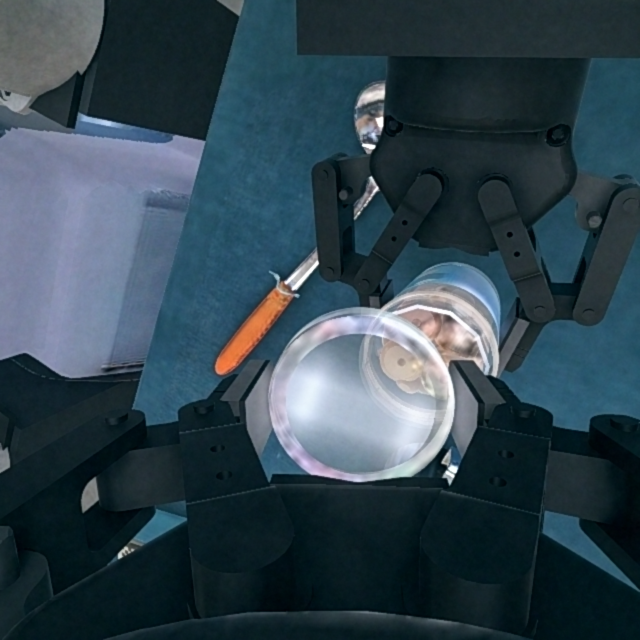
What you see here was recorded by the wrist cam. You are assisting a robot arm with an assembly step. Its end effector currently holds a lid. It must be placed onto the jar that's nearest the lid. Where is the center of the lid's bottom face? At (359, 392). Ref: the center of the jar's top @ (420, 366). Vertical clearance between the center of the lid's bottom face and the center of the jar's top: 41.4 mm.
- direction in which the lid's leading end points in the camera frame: [0.10, -0.20, 0.97]
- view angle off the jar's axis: 21°
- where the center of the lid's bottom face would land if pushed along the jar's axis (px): (388, 355)
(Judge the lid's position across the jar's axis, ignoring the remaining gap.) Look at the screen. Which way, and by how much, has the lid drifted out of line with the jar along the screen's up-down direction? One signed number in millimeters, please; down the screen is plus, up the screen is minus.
-3.4 mm
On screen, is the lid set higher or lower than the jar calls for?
higher
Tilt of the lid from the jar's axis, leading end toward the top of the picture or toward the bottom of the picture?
down
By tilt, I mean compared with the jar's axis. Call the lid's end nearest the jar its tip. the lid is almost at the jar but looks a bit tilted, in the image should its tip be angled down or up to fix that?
its tip should be angled up.
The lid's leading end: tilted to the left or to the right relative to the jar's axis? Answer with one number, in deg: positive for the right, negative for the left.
-15
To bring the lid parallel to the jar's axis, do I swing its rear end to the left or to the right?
left
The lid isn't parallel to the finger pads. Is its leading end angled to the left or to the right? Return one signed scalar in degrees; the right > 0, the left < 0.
1
